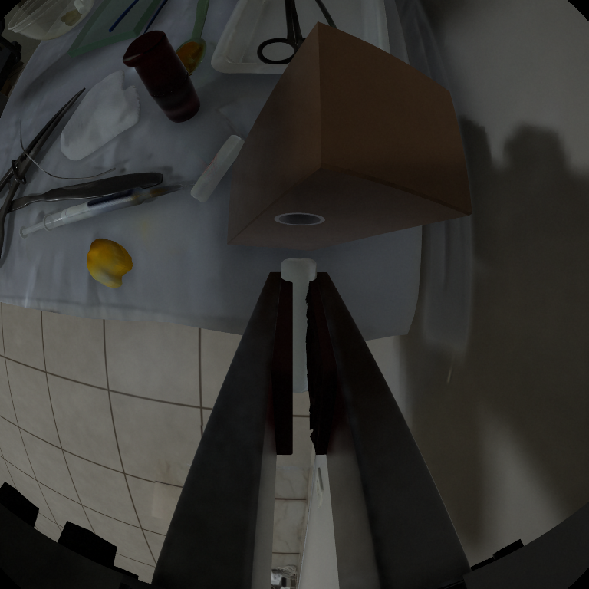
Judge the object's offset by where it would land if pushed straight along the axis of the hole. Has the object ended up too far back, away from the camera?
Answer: Yes

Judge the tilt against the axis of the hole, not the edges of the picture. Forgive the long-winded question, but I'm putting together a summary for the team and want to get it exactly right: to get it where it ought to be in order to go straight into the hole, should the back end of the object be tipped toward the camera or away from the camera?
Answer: Toward

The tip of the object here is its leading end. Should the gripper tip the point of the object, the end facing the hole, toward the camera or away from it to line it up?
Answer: Away from it

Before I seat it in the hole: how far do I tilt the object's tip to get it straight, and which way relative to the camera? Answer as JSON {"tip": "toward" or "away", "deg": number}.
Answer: {"tip": "away", "deg": 12}
